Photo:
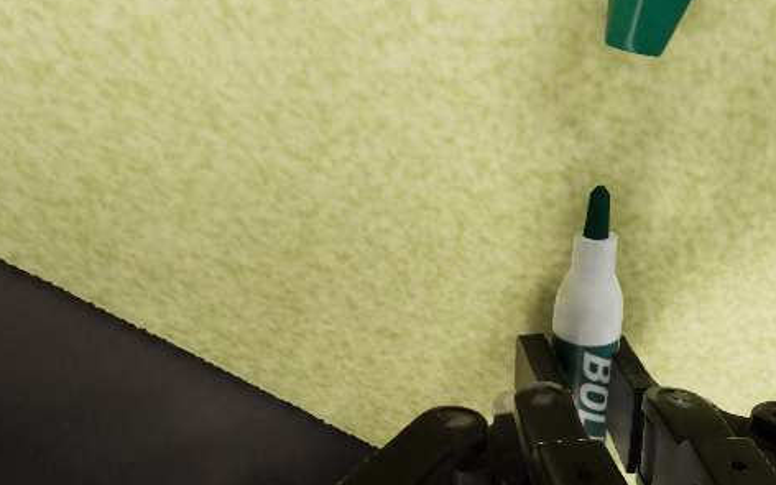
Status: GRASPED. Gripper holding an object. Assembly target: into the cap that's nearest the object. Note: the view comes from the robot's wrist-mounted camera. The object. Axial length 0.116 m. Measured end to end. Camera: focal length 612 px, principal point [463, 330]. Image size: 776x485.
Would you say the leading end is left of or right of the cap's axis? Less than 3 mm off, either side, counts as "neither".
neither
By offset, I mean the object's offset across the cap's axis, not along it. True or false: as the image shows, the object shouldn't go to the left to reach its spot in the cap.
False
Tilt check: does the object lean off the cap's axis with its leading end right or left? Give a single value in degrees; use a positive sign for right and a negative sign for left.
-11
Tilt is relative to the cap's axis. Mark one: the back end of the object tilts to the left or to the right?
right
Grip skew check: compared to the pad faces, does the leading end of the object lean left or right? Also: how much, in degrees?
right, 1°
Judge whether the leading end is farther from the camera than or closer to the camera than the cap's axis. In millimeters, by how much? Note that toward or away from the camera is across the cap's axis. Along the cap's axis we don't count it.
Can't tell exactly from this view: probably between 9.0 mm closer and 8.0 mm farther. I'd look again from closer, or from another side.
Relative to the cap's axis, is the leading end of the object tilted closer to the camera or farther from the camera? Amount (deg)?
farther, 1°
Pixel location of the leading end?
[601, 185]
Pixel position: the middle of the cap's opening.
[632, 50]
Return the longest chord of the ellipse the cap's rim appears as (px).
53 px
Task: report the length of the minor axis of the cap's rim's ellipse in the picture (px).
5 px
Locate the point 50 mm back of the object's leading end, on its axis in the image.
[582, 370]
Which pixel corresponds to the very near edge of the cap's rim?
[631, 52]
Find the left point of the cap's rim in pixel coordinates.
[606, 43]
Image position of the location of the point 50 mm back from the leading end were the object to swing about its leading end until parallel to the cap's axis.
[546, 361]
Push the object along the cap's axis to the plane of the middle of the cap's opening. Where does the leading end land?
[642, 53]
